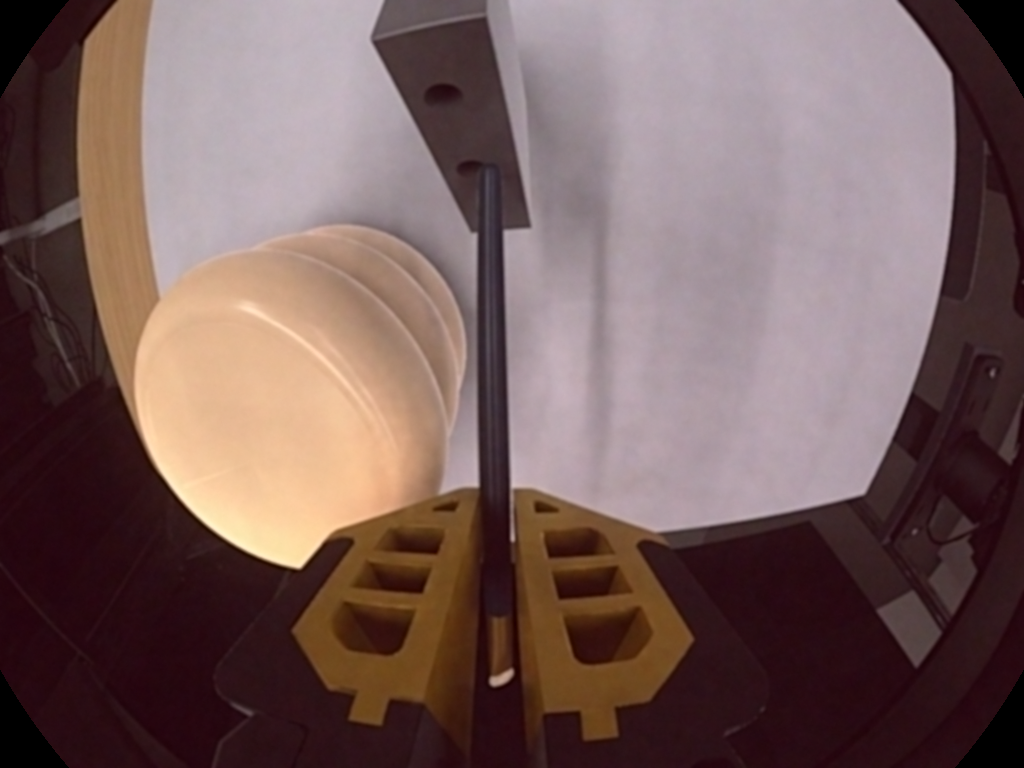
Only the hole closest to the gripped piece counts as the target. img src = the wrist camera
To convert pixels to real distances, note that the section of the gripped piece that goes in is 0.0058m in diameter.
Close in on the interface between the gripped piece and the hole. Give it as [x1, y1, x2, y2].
[380, 90, 610, 320]
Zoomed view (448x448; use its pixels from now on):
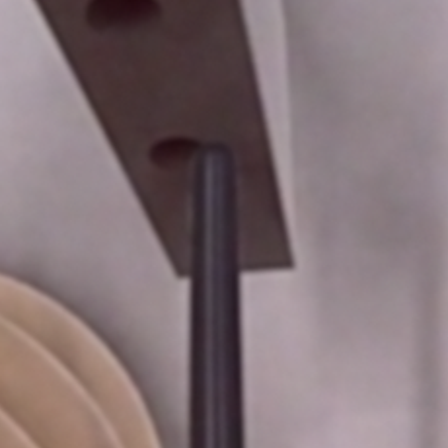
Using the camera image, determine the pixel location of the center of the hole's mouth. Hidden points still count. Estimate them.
[179, 155]
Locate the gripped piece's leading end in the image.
[214, 143]
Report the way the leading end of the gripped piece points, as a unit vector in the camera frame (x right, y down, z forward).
[0.00, -0.95, -0.32]
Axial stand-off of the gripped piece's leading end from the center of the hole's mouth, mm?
3 mm
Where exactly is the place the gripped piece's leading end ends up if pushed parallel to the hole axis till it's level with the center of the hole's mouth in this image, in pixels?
[214, 116]
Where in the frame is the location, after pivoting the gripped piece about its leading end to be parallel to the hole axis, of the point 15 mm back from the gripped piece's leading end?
[214, 276]
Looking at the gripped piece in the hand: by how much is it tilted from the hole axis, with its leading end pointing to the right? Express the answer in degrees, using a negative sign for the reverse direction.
-1
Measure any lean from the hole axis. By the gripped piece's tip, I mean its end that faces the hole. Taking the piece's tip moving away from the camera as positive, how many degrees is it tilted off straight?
-25°
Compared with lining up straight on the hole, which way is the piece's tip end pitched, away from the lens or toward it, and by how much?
Toward the lens, 25°
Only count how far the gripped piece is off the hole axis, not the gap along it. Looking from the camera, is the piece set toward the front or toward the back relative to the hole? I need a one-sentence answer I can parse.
It is set toward the front.
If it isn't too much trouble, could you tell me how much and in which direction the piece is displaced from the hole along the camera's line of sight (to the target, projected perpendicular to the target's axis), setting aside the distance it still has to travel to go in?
7 mm toward the camera
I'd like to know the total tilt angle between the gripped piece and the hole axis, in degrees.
25
